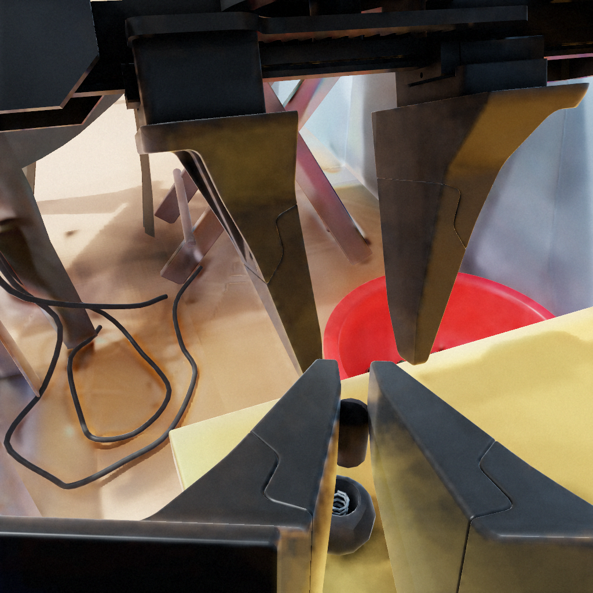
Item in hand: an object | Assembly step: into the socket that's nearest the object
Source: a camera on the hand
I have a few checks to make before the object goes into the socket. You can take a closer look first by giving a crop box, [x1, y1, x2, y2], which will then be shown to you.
[250, 370, 430, 550]
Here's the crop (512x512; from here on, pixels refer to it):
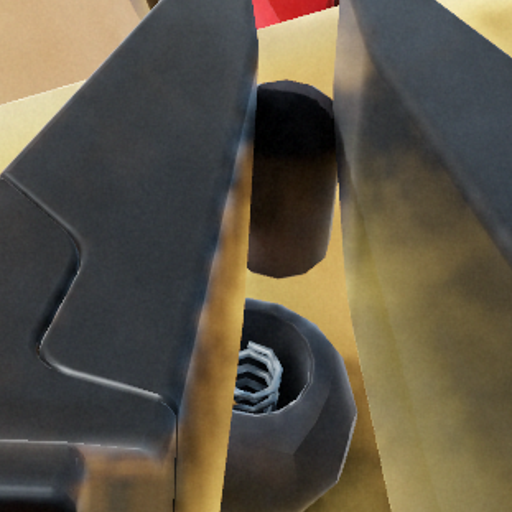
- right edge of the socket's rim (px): (310, 368)
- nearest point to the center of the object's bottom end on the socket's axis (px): (268, 210)
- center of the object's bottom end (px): (276, 238)
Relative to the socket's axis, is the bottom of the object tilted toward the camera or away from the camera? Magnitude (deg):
toward, 4°
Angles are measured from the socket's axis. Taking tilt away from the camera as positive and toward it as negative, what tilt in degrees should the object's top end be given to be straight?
-4°
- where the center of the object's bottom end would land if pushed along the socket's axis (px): (260, 388)
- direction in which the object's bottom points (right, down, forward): [-0.01, 0.82, 0.57]
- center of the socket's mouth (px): (253, 360)
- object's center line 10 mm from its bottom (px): (285, 142)
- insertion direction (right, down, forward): [-0.01, 0.78, 0.62]
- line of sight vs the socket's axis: 32°
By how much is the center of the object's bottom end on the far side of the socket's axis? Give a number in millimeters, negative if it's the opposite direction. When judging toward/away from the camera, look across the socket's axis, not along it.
-2.4
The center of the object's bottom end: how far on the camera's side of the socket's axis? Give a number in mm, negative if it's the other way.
2.4
